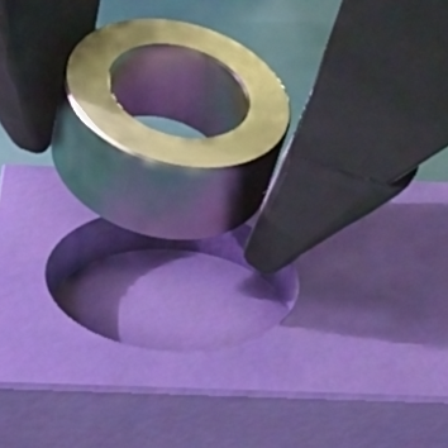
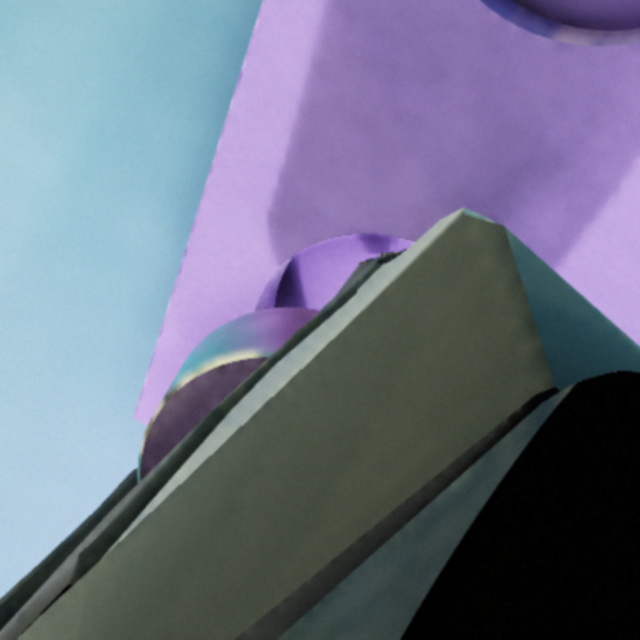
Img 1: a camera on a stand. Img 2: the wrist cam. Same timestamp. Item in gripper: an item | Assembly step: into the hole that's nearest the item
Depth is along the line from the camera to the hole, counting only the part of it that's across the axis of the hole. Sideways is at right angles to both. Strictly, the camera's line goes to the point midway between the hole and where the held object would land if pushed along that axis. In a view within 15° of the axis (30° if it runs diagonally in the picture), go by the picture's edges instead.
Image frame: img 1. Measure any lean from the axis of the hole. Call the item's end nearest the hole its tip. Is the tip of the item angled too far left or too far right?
Too far left

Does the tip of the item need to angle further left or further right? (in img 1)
Further right

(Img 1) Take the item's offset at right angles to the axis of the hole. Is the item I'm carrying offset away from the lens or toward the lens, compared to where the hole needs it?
It's offset away from the lens.

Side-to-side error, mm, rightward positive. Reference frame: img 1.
-2.1 mm

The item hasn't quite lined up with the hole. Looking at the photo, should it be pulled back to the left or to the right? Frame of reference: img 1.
It should be pulled back to the right.

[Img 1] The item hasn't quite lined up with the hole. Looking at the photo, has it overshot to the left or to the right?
It has overshot to the left.

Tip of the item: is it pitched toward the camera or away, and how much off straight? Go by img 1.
Away, 11°
